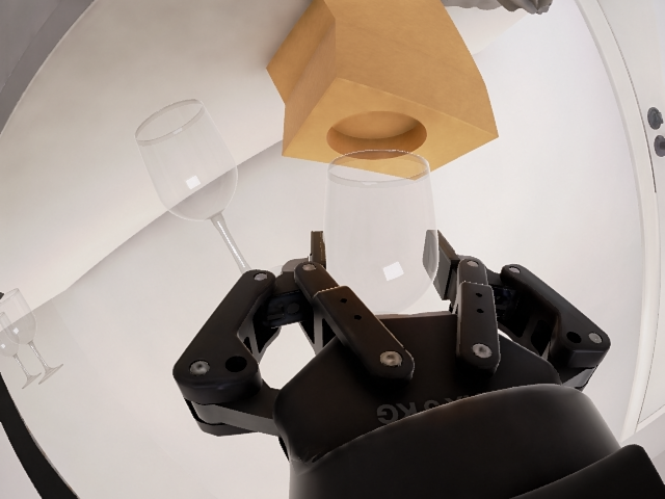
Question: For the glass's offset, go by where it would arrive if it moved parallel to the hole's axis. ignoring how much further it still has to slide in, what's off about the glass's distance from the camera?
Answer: it's too close
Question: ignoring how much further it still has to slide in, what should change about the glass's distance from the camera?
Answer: make it farther
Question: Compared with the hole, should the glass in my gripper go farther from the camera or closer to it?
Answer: It should go farther from the camera.
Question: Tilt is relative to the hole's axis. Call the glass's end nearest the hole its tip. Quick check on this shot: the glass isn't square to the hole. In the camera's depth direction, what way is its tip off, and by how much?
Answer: Toward the camera, 5.6°
